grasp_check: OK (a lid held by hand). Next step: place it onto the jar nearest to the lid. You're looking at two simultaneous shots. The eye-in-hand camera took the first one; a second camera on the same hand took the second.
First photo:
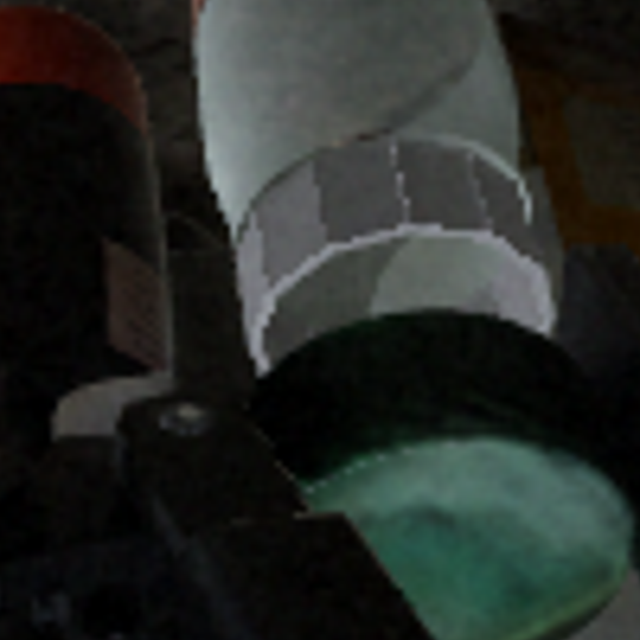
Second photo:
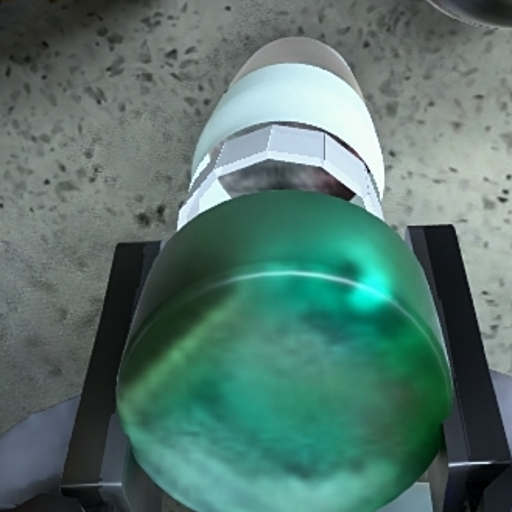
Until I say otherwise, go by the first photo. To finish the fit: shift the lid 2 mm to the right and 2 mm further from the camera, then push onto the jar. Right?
No. Tilt the lid's back end 7° further from the camera, pivoting on its leading end. Then make that move, and guide it straight on.

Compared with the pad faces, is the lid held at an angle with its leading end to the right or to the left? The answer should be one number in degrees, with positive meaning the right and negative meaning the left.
0
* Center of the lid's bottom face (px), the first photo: (410, 446)
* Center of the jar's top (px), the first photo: (401, 331)
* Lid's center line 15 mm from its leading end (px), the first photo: (434, 556)
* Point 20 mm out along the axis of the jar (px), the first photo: (432, 471)
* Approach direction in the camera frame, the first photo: [-0.07, -0.73, 0.68]
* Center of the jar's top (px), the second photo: (280, 252)
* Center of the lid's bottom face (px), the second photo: (288, 317)
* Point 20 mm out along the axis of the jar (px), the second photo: (271, 321)
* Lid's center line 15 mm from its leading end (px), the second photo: (286, 398)
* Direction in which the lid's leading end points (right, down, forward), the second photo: [-0.02, -0.36, 0.93]
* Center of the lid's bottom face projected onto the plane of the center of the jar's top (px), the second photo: (293, 258)
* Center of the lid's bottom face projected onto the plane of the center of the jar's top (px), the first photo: (385, 325)

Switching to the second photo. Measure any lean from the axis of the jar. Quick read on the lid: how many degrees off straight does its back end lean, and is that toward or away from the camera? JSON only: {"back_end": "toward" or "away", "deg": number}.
{"back_end": "away", "deg": 6}

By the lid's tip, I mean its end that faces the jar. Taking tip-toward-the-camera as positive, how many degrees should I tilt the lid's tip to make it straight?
-6 degrees
